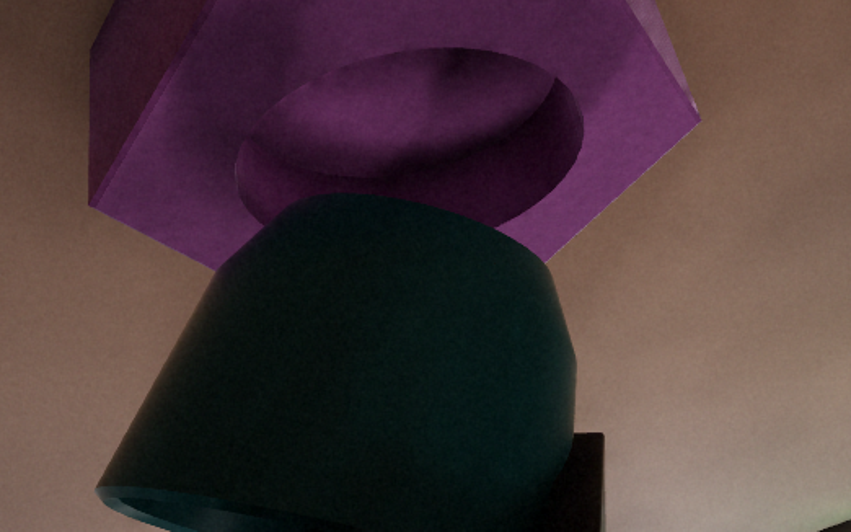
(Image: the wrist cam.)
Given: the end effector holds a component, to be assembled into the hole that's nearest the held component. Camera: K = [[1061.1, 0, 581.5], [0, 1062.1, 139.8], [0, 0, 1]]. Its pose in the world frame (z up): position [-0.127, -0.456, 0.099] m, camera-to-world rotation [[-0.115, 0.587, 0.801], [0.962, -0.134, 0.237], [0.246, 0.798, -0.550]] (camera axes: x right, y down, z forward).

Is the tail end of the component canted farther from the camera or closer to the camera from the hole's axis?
Farther
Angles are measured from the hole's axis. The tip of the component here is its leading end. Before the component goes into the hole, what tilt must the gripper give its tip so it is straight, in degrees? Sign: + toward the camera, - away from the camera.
-7.3°
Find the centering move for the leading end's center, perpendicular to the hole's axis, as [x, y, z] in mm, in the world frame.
[0.4, 2.8, 0.0]
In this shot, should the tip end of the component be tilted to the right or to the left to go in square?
It should be tilted to the left.
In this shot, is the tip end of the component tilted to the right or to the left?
It's tilted to the right.
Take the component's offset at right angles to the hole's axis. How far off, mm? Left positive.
3 mm
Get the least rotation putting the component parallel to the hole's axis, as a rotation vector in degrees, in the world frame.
[-24, -9, 0]
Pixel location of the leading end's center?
[417, 257]
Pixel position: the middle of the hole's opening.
[416, 163]
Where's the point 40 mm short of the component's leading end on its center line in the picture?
[343, 519]
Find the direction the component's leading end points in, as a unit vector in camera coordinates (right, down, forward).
[0.19, -0.86, 0.47]
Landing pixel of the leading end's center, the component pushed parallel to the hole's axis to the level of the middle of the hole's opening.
[399, 164]
